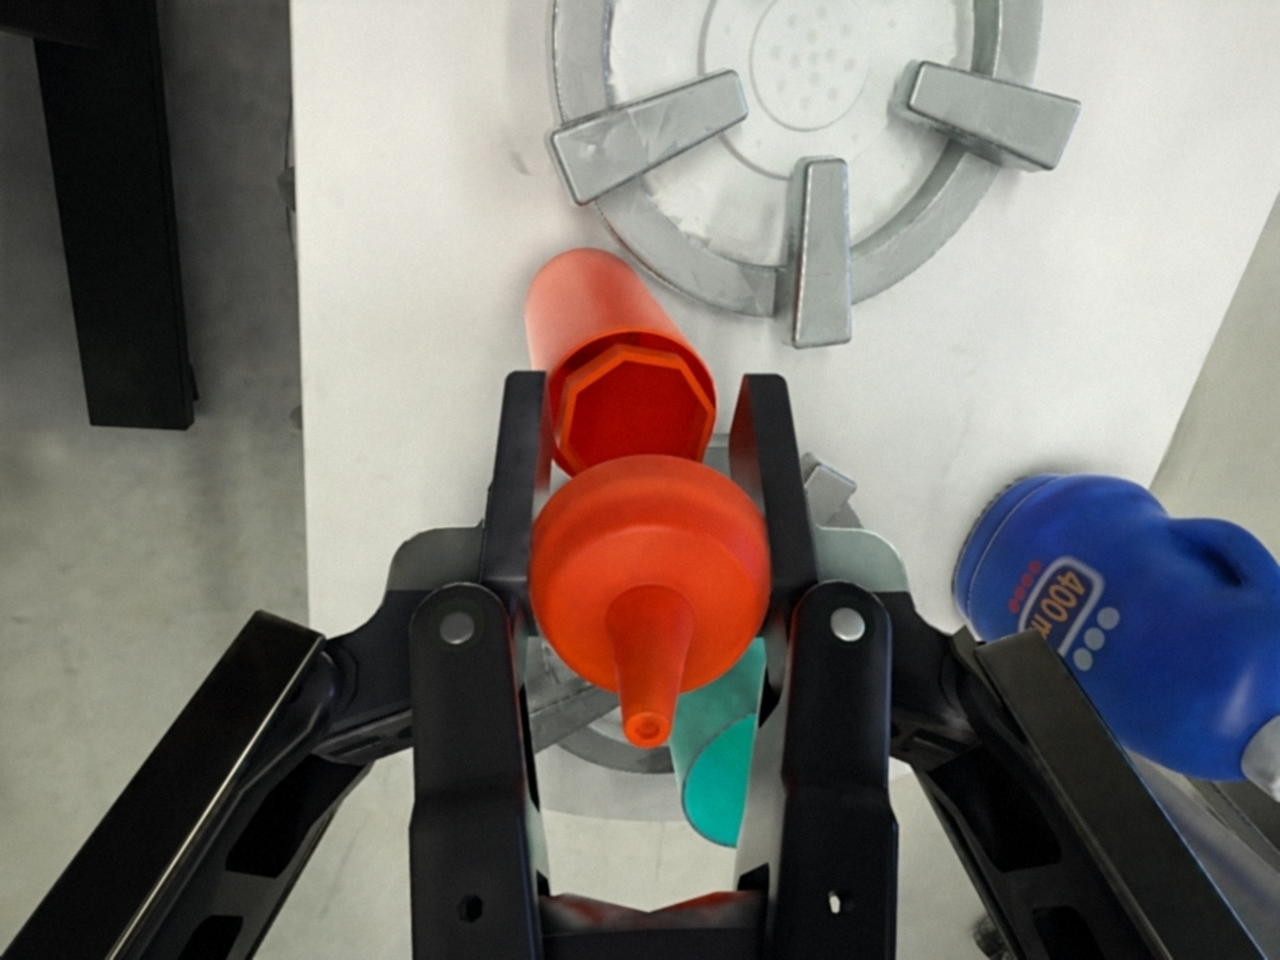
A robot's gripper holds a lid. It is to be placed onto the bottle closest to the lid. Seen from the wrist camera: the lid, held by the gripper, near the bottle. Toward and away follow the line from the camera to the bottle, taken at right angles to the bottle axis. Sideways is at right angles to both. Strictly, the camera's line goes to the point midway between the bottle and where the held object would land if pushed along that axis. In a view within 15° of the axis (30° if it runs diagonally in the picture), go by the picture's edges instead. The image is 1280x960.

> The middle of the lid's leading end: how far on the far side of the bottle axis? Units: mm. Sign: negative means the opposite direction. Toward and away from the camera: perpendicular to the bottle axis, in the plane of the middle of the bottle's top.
5.5
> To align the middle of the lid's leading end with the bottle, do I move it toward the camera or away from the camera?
Toward
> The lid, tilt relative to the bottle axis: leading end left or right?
Right
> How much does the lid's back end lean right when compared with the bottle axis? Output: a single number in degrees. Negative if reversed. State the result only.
-10.1
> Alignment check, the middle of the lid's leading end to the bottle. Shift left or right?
Right
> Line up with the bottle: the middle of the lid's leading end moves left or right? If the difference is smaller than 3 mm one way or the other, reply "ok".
Right
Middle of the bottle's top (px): [638, 430]
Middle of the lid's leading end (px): [649, 564]
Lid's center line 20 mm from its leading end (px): [654, 651]
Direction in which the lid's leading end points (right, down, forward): [-0.02, -0.42, 0.91]
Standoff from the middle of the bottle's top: 32.9 mm
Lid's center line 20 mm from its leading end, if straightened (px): [685, 647]
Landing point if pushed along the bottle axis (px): [610, 475]
